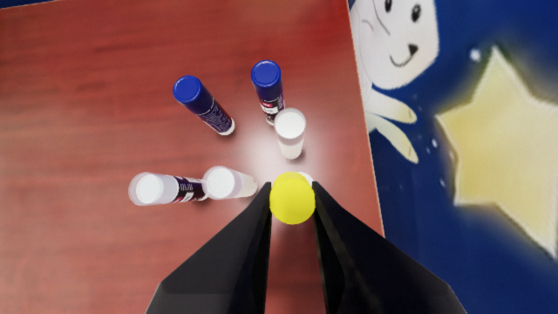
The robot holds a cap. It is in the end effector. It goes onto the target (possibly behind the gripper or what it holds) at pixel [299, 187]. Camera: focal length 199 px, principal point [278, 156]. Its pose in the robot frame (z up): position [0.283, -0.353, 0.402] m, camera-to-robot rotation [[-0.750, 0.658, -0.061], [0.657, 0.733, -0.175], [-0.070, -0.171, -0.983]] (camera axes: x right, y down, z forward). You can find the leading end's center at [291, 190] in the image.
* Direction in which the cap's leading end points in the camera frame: [0.04, -0.08, 1.00]
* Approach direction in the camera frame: [0.07, 0.17, 0.98]
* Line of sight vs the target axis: 2 degrees
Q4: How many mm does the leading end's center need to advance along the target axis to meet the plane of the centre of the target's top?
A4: Hard to tell from nearly end-on: about 8 to 24 mm. A side view would help.
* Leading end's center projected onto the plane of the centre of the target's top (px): [291, 190]
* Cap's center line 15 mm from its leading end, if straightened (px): [290, 190]
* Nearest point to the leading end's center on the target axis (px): [300, 186]
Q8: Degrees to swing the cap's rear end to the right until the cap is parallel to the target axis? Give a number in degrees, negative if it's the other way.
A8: -2
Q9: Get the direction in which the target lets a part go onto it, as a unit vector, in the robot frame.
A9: [0.00, 0.00, -1.00]
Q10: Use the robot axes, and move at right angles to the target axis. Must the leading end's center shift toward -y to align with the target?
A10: No
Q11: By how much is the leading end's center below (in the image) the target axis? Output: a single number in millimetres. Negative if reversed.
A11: 3
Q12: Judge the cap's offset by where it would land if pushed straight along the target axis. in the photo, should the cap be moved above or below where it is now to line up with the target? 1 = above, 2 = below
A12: 1
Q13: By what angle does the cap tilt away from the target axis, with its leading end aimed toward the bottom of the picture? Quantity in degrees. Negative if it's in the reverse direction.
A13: -14
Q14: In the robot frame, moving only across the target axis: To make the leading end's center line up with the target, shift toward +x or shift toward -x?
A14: -x
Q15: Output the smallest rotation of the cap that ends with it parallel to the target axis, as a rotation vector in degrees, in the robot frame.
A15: [12, -8, 0]
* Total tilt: 14 degrees
